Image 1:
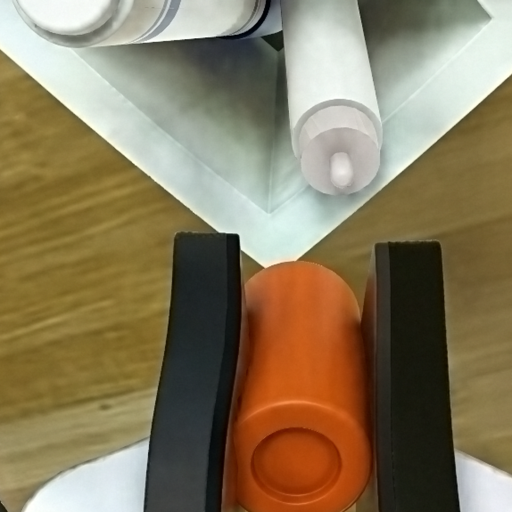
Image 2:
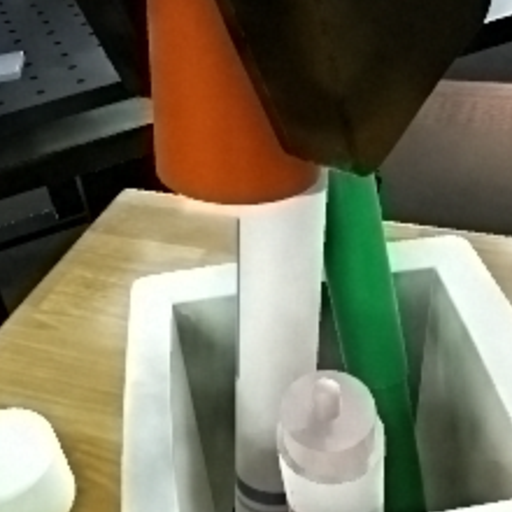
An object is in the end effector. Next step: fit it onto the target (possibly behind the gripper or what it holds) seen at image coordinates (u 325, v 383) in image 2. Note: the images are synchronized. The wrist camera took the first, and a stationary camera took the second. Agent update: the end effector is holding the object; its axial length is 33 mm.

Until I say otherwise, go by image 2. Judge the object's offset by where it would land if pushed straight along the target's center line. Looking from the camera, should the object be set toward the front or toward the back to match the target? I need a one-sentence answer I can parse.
It should be set toward the front.
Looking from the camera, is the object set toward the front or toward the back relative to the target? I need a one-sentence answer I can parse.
It is set toward the back.
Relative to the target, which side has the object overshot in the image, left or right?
Left
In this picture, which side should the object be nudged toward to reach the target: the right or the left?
It should be nudged toward the right.
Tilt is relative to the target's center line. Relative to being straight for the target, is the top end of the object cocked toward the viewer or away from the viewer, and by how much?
Away from the viewer, 7°
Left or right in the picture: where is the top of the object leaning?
Right
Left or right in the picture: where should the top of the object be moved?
Left
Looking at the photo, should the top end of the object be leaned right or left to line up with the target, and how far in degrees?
Left, 6°
